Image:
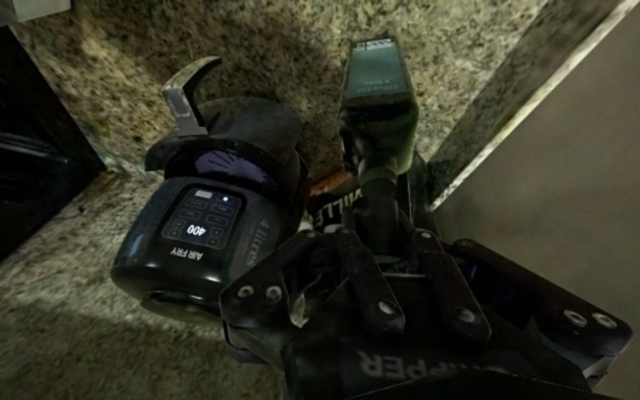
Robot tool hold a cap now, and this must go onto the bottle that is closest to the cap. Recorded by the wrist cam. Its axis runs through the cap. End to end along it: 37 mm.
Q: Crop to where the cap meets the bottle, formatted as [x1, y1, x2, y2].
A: [290, 120, 430, 260]
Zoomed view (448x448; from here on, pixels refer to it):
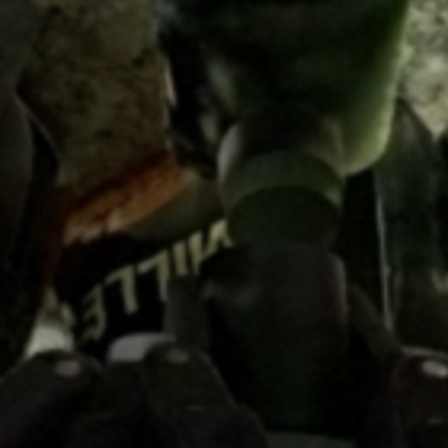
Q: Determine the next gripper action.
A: Tilt the cap's back end 18.0 deg nearer to the camera, pivoting on its leading end. Move the cap 3.5 mm to the right and 7.8 mm further from the camera. Then guide it straight on.
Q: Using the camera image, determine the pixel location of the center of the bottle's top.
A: (282, 227)
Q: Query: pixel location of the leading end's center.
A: (268, 270)
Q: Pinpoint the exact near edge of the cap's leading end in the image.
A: (266, 241)
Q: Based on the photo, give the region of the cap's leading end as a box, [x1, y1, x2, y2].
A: [197, 240, 342, 296]
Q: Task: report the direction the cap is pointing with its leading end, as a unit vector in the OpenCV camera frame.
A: [0.06, -0.91, 0.40]
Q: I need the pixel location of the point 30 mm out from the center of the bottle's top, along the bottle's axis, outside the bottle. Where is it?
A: (287, 326)
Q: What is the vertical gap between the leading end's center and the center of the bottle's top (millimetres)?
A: 20.7
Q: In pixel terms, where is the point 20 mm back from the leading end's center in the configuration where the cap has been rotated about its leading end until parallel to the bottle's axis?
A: (270, 346)
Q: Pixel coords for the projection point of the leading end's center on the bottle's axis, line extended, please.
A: (285, 293)
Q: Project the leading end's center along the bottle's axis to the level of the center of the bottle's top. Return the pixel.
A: (266, 204)
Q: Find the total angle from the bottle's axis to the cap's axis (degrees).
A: 18.0
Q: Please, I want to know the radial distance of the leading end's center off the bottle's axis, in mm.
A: 8.6
